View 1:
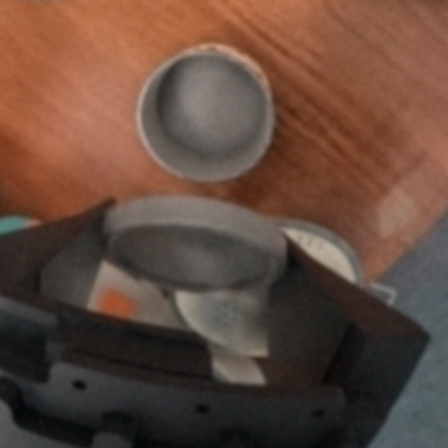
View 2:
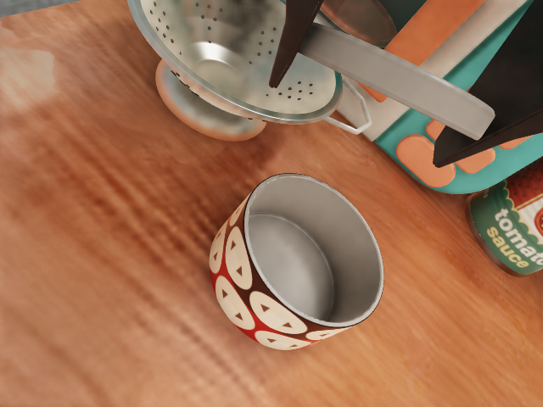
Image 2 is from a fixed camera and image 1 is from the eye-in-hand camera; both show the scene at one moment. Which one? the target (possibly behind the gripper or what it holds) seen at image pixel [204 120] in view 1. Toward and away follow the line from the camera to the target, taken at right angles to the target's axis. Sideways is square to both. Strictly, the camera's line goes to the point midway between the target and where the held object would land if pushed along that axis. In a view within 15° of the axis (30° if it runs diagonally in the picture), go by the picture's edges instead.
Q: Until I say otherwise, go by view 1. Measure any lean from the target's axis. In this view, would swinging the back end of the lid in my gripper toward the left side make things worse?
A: No
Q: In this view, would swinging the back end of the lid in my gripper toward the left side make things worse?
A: No
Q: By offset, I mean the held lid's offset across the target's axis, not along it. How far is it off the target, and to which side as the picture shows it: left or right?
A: 11.9 mm to the right
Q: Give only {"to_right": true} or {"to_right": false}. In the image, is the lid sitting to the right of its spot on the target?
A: {"to_right": true}
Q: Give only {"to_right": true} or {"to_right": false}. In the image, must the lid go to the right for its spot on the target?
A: {"to_right": false}
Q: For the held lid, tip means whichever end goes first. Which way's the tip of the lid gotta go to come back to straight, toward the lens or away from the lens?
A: Away
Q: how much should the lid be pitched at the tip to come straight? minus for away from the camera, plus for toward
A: -27°
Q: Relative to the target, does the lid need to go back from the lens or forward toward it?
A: Forward toward the lens, 31.5 mm.
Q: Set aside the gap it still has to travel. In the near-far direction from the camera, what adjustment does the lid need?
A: Move it nearer the camera.
